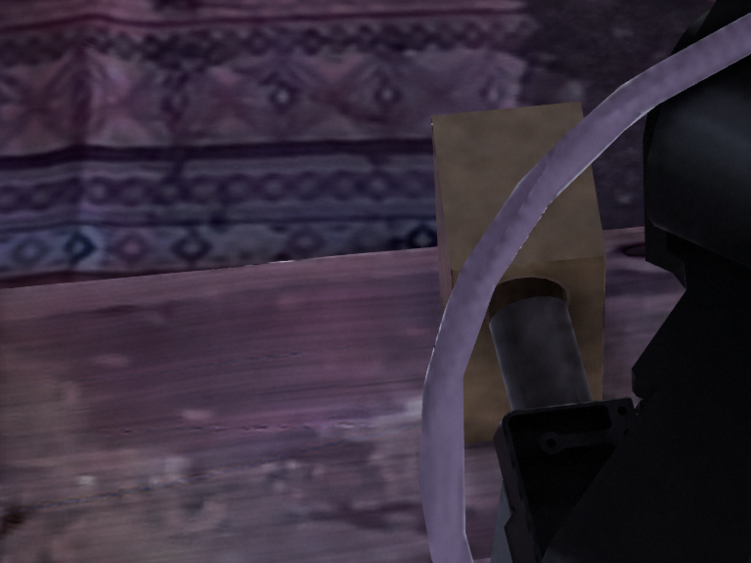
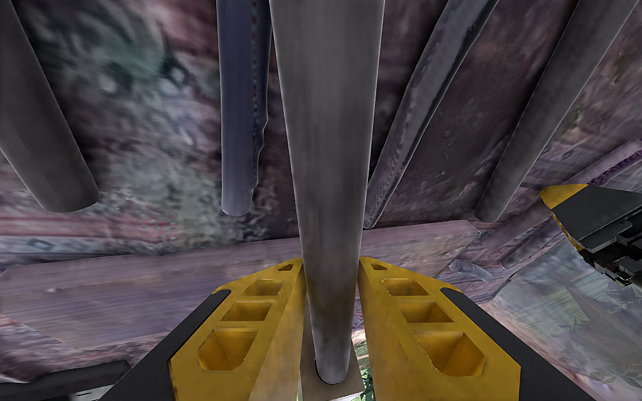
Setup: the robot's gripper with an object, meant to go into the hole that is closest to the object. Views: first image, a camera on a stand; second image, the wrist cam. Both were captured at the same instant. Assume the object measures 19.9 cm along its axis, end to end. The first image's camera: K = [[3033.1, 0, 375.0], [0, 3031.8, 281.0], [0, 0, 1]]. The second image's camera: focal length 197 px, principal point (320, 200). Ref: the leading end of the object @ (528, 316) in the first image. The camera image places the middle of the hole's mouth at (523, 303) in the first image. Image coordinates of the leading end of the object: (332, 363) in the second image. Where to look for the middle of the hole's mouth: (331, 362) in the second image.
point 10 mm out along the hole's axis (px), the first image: (528, 331)
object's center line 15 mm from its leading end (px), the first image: (541, 362)
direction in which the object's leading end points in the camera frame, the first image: [-0.22, -0.85, 0.48]
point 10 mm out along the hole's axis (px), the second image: (333, 359)
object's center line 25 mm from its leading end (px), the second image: (332, 348)
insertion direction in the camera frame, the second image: [-0.12, 0.77, 0.62]
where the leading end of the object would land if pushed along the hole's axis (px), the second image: (331, 365)
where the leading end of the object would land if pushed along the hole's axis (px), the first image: (525, 299)
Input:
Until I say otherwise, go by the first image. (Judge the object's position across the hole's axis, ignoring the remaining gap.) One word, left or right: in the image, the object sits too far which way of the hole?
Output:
right
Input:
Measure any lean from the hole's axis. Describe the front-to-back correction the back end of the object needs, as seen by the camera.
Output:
Leaning toward the camera
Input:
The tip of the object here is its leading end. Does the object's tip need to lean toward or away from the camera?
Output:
It needs to lean away from the camera.
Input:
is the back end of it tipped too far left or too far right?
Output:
right
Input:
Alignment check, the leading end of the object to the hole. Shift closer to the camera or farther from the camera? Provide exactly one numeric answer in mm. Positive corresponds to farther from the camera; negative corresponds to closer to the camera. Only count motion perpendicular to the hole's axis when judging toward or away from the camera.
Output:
2
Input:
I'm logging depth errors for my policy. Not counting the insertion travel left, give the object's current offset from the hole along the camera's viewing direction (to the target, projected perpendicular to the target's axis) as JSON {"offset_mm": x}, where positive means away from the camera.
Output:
{"offset_mm": -2}
